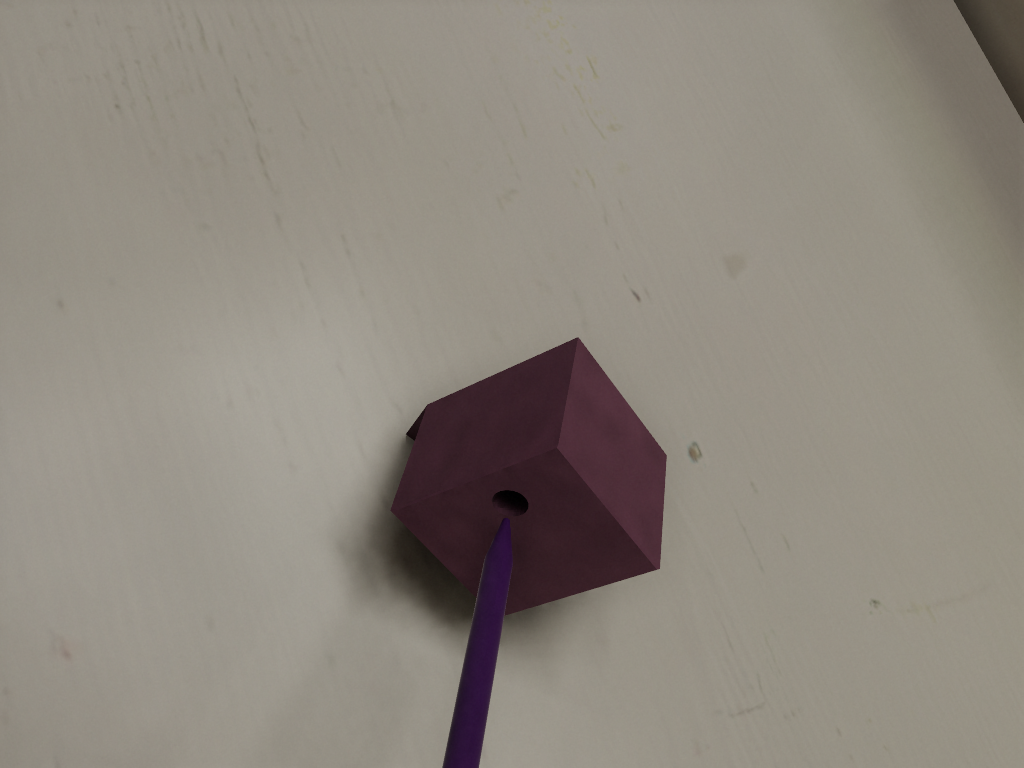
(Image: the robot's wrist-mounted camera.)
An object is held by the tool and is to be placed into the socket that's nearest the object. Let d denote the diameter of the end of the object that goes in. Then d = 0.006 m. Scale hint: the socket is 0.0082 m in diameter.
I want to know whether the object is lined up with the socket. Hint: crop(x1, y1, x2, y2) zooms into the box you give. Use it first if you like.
crop(430, 470, 600, 640)
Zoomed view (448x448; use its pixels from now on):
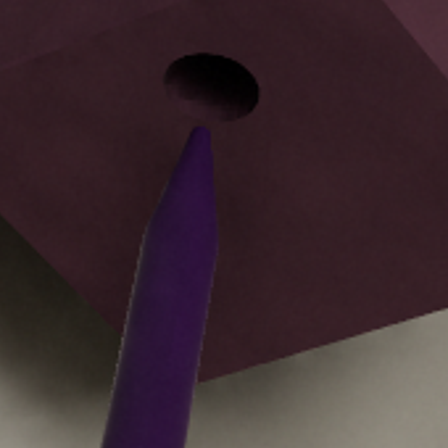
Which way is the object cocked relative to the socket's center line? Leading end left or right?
left
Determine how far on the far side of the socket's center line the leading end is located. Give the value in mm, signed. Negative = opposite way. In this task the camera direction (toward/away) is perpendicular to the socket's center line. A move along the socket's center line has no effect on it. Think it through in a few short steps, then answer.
Leading end at (201, 131), socket at (211, 88)
Gap along the axis ≈ 4.4 mm
Pushed straight in, it lands at (209, 93)
Its miss has a component of 5.4 px away from the camera
Scale that way ≈ 8.12 px/mm
Offset = 5.4 / 8.12 = 0.7 mm
Answer: 0.7
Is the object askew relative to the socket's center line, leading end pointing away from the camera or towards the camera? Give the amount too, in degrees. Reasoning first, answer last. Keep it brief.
Leading end at (201, 131)
30 mm back along its center line: (150, 405)
If it were straight, that would be at (133, 430)
The difference has a component of 26.6 px towards the camera
At about 8.12 px/mm, that's 26.6 / 8.12 = 3.3 mm
Its tail end leans asin(3.3 / 30) = 6° that way, so its leading end points away from the camera
Answer: away, 6°
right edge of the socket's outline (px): (259, 99)
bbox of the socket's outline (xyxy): [163, 53, 259, 122]
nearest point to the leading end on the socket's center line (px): (202, 126)
